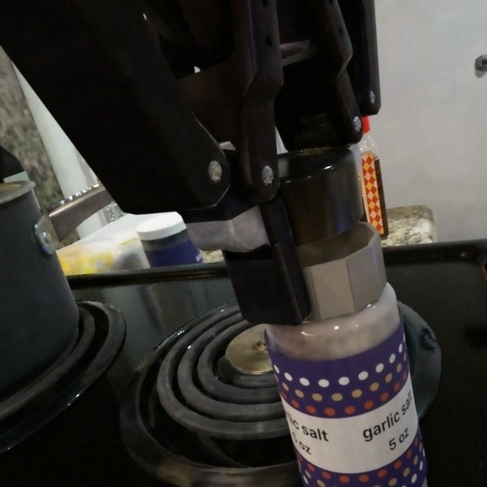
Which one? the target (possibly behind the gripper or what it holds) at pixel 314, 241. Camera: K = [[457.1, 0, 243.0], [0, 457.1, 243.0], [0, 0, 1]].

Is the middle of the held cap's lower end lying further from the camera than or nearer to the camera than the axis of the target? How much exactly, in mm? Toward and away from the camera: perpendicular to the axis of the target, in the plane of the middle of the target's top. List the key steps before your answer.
Leading end at (293, 225), target at (314, 241)
Gap along the axis ≈ 4.5 mm
Pushed straight on, it lands at (296, 238)
Its miss has a component of 7.0 px further from the camera
Scale that way ≈ 1.09 px/mm
Offset = 7.0 / 1.09 = 6.4 mm
Answer: further, 6.4 mm
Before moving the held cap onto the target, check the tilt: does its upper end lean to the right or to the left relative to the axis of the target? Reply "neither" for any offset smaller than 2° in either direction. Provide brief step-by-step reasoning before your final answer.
Leading end at (293, 225)
20 mm back along its center line: (281, 166)
If it were straight, that would be at (280, 166)
The difference has a component of 0.6 px to the right
At about 3.23 px/mm, that's 0.6 / 3.23 = 0.2 mm
Its upper end leans asin(0.2 / 20) = 1° that way, so its leading end points to the left
Answer: neither
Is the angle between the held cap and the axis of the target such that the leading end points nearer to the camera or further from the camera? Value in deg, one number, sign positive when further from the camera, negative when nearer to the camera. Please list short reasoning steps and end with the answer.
If it were straight, the held cap would be seen about 72° from end-on
It's seen about 71° from end-on
Its upper end leans 72 - 71 = 1° nearer to the camera, so its leading end points further from the camera
Answer: +1
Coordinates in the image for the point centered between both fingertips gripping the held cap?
(315, 286)
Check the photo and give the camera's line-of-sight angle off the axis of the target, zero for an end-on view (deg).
69°
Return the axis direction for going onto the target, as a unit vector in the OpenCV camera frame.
[0.24, 0.91, 0.33]
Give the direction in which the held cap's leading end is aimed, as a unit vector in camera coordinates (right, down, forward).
[0.23, 0.91, 0.34]
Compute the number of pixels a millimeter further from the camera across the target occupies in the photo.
1.1
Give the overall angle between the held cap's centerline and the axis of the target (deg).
1°
